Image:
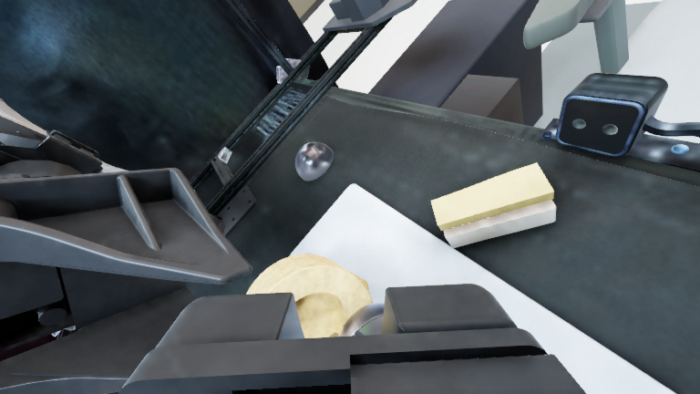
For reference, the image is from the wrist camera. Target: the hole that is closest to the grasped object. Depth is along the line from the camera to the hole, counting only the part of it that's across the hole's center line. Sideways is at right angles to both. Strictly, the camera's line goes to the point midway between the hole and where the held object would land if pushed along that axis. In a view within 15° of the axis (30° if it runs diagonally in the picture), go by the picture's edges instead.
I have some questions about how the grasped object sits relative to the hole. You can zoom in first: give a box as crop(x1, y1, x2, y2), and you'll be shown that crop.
crop(180, 114, 460, 394)
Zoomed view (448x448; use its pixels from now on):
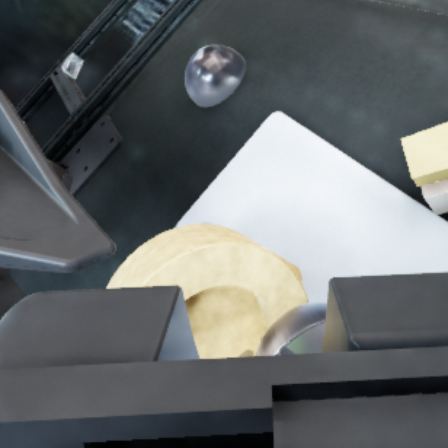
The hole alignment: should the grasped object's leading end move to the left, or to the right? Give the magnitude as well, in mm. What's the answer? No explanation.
27.5 mm left
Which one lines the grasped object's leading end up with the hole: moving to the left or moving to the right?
Left
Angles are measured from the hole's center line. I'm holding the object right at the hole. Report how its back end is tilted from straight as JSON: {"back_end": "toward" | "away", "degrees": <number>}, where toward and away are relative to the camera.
{"back_end": "away", "degrees": 8}
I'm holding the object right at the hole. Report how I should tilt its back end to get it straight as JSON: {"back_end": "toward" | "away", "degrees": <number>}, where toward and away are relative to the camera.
{"back_end": "toward", "degrees": 8}
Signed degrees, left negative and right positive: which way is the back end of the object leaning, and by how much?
-14°
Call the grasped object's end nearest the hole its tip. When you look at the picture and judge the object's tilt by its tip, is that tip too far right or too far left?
The tip is too far right.
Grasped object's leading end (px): (297,329)
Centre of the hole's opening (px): (218,352)
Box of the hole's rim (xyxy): [150, 285, 278, 421]
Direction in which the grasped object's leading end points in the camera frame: [-0.33, -0.26, 0.91]
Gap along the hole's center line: 11.8 mm
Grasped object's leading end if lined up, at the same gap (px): (229,368)
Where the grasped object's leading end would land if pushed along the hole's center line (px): (283,317)
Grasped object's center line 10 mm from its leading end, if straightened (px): (311,341)
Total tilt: 16°
